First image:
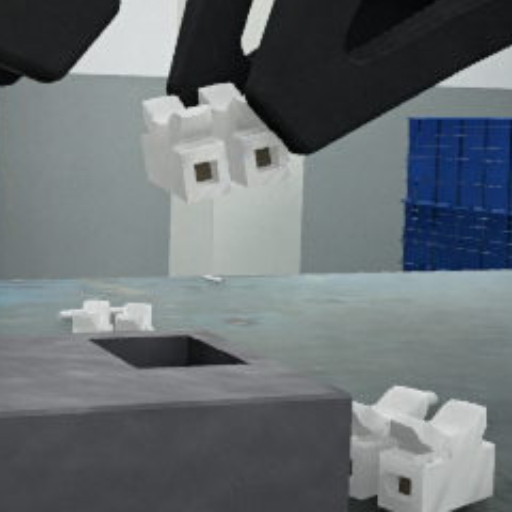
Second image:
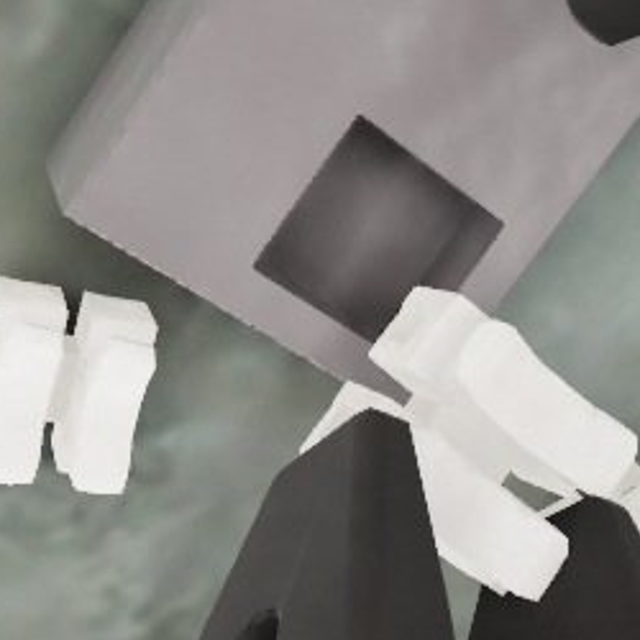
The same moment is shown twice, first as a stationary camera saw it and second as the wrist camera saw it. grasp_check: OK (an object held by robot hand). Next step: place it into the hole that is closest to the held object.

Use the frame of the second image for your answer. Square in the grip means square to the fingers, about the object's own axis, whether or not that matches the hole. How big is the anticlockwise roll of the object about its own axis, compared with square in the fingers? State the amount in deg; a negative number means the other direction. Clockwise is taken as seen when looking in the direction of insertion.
-15.1

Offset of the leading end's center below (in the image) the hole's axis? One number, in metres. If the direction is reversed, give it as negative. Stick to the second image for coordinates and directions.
0.0074

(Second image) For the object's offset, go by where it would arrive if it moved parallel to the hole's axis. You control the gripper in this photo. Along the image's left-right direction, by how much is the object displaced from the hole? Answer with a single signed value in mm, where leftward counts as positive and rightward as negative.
+4.6 mm

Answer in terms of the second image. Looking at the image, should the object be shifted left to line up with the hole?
No

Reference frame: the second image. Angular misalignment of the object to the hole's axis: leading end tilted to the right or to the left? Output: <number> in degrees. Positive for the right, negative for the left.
-5.1

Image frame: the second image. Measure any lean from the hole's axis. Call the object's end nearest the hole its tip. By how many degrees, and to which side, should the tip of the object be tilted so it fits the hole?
5.1° to the right

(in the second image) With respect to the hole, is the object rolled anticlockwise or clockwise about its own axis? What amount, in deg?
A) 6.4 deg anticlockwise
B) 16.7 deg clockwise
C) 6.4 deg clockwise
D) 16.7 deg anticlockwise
C

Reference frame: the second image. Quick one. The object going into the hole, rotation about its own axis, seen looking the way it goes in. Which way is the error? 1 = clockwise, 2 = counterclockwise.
1

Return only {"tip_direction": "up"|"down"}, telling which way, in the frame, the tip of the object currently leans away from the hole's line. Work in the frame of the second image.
{"tip_direction": "down"}

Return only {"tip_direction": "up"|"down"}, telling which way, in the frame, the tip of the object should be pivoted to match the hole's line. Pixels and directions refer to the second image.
{"tip_direction": "up"}
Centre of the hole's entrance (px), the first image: (164, 350)
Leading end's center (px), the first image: (216, 180)
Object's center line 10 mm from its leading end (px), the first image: (207, 120)
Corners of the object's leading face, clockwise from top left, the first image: (147, 181), (242, 159), (293, 178), (187, 204)
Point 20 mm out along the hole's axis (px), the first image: (168, 225)
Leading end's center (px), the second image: (436, 431)
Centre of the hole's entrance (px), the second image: (382, 245)
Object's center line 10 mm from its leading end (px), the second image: (493, 455)
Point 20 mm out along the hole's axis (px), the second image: (456, 314)
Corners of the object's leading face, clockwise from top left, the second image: (414, 283), (565, 413), (457, 569), (294, 451)
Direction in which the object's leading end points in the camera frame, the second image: [-0.41, -0.18, 0.89]
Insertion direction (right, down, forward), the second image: [-0.34, -0.44, 0.83]
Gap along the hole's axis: 0.0271 m
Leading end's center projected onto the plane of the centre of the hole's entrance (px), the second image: (341, 317)
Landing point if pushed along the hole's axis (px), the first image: (211, 347)
